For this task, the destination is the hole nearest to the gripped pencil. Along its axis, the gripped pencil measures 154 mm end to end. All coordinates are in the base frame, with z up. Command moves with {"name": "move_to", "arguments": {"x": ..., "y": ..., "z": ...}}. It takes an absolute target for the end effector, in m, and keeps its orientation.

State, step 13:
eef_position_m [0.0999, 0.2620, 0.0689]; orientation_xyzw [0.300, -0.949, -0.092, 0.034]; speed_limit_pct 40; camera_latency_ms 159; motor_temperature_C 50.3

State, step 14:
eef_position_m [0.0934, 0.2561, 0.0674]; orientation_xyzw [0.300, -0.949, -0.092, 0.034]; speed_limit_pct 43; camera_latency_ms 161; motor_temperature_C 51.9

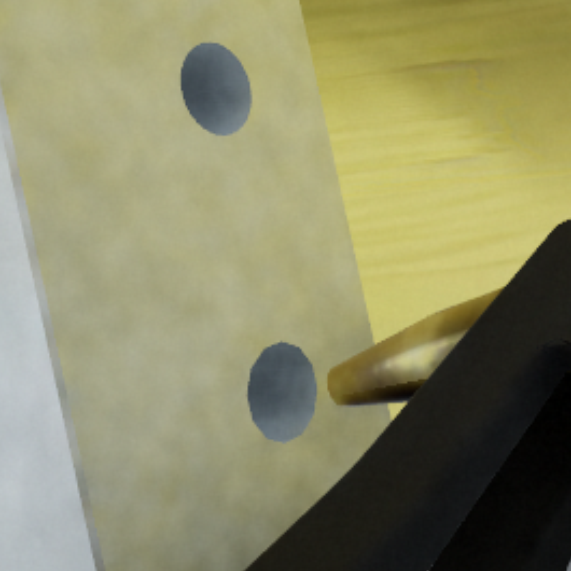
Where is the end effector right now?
[0.0934, 0.2561, 0.0674]

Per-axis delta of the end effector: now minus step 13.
[-0.0065, -0.0059, -0.0015]
